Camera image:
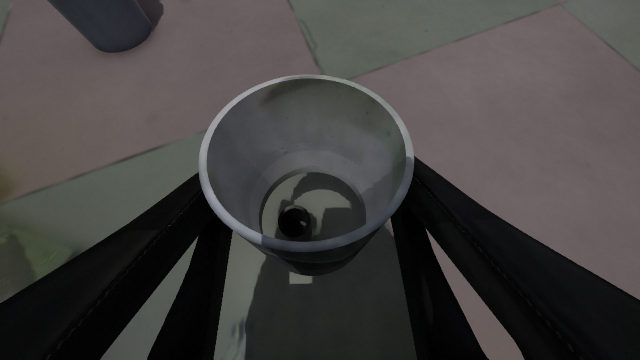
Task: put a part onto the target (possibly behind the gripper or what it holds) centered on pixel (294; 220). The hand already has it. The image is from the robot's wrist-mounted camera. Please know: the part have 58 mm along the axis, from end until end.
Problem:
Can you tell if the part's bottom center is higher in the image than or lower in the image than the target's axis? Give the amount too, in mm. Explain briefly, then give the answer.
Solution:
Bottom at [313, 216], target at [294, 220]
Gap along the axis ≈ 13.6 mm
Pushed straight on, it lands at [313, 221]
Its miss has a component of 1.2 px toward the bottom of the picture
Scale that way ≈ 1.81 px/mm
Offset = 1.2 / 1.81 = 0.7 mm
Final answer: Lower, 0.7 mm
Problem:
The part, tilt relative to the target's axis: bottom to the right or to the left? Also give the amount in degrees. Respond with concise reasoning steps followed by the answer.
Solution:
Bottom at [313, 216]
50 mm back along its center line: [308, 160]
If it were straight, that would be at [309, 176]
The difference has a component of 1.2 px to the left
At about 3.53 px/mm, that's 1.2 / 3.53 = 0.3 mm
Its tail end leans asin(0.3 / 50) = 0° that way
Final answer: 0°
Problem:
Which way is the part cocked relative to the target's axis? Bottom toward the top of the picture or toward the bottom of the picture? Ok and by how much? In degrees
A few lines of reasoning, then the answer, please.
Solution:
Bottom at [313, 216]
50 mm back along its center line: [308, 160]
If it were straight, that would be at [309, 176]
The difference has a component of 17.2 px toward the top of the picture
At about 3.2 px/mm, that's 17.2 / 3.2 = 5.4 mm
Its tail end leans asin(5.4 / 50) = 6° that way, so its bottom points toward the bottom of the picture
Final answer: Down, 6°
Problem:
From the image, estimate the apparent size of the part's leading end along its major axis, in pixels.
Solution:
111 px
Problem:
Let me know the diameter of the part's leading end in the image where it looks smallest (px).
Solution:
106 px
